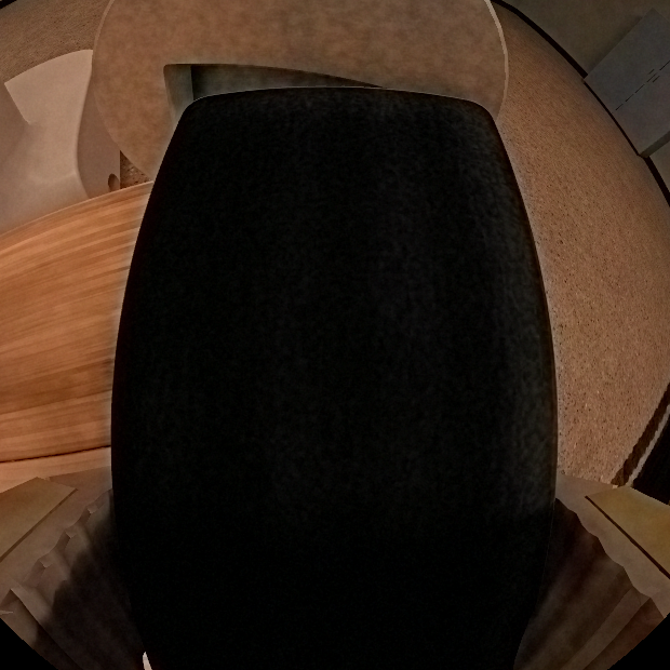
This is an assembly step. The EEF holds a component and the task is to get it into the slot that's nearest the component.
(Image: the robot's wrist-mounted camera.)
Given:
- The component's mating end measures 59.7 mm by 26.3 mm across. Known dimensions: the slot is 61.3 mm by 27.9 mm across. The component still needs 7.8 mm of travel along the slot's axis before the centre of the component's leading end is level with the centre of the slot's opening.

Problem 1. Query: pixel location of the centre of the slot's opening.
(293, 117)
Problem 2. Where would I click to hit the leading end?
(335, 129)
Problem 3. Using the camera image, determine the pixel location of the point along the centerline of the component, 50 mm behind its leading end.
(331, 371)
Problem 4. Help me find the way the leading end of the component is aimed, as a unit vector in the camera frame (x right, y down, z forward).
[0.02, -0.96, 0.28]
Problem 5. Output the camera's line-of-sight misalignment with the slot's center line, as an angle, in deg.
39.2°
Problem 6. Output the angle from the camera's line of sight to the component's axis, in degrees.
41.7°
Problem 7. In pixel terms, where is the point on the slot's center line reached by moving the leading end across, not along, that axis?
(290, 138)
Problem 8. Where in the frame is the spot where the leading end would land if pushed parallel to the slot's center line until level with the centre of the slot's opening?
(335, 109)
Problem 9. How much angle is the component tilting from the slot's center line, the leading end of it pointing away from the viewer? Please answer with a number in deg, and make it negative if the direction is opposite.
-0.8
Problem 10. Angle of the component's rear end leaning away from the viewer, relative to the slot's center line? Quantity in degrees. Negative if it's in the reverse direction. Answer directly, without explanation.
0.8
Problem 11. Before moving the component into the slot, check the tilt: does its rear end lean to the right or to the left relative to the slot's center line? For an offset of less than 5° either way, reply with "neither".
neither
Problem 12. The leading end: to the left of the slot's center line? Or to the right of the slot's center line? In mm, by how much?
Right, 9.7 mm
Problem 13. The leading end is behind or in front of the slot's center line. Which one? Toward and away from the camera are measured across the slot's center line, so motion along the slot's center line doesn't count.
In front
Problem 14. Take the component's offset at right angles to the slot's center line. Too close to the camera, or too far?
Too close.
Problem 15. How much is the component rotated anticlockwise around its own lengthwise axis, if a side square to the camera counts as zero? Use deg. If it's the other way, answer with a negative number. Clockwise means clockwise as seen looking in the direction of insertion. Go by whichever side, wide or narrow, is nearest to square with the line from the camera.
0.7
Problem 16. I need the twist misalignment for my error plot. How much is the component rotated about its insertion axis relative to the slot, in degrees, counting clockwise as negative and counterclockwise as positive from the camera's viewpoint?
14.1°
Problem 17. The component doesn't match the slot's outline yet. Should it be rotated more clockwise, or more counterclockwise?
It should be rotated more clockwise.
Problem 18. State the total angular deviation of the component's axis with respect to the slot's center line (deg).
1.3°
